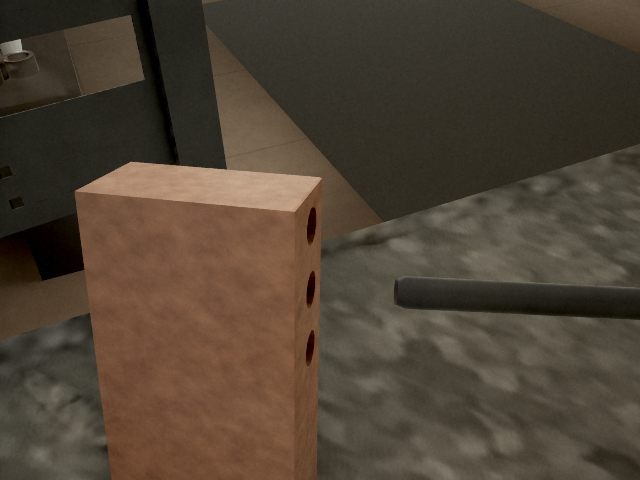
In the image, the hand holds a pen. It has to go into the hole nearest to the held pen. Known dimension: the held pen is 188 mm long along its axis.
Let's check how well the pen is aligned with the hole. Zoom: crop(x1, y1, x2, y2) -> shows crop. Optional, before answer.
crop(220, 90, 550, 420)
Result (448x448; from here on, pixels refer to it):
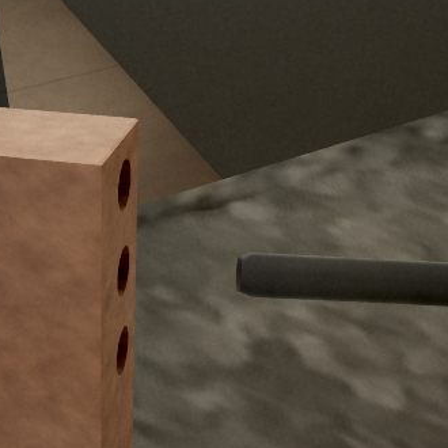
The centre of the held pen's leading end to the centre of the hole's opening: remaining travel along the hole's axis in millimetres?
20.0 mm
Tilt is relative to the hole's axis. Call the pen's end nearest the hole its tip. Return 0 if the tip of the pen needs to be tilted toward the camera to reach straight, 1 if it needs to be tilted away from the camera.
1
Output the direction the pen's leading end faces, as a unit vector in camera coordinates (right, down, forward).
[-1.00, -0.05, -0.05]
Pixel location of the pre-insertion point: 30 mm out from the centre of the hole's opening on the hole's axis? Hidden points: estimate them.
[298, 291]
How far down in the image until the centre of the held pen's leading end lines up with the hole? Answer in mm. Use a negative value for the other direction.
1.6
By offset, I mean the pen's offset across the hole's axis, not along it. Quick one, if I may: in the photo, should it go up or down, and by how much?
Down, 1.6 mm
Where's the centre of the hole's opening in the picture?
[123, 270]
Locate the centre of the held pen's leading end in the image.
[238, 274]
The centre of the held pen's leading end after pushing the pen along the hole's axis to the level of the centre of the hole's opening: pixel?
[122, 261]
